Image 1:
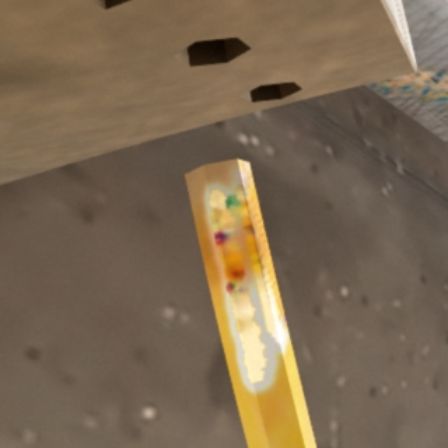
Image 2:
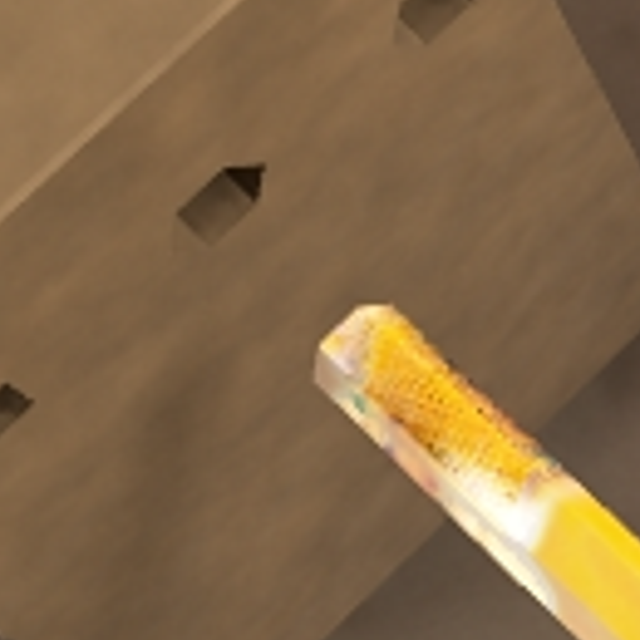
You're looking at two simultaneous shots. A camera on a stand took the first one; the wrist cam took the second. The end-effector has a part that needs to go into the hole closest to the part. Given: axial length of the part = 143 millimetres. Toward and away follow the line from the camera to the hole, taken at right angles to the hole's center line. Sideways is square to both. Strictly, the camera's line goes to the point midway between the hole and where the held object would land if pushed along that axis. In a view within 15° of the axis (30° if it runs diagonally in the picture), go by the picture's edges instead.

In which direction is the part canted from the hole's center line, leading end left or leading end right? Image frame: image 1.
left
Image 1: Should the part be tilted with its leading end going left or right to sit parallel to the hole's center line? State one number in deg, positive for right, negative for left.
3
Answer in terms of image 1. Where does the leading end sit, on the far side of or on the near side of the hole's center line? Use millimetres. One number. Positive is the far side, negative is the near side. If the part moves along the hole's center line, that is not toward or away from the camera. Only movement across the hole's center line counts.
1
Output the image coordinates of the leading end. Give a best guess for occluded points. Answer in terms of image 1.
(217, 168)
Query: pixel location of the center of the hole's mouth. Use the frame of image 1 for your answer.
(212, 52)
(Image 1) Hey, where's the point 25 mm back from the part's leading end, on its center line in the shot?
(263, 369)
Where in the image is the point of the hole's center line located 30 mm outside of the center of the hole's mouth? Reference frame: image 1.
(251, 289)
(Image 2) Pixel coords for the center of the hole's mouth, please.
(217, 208)
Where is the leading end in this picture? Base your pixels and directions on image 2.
(351, 341)
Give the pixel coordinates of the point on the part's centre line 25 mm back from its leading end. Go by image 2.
(574, 557)
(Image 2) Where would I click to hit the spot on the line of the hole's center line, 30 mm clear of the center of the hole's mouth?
(481, 471)
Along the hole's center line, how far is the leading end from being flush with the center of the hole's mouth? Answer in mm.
15 mm
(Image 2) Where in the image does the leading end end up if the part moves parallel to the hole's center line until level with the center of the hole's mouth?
(224, 215)
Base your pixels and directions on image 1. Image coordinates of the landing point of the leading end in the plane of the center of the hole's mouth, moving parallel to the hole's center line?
(200, 56)
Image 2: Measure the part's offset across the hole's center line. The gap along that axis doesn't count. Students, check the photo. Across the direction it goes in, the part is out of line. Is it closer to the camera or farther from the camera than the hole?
Farther
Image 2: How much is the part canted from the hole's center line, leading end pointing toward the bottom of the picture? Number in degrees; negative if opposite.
1
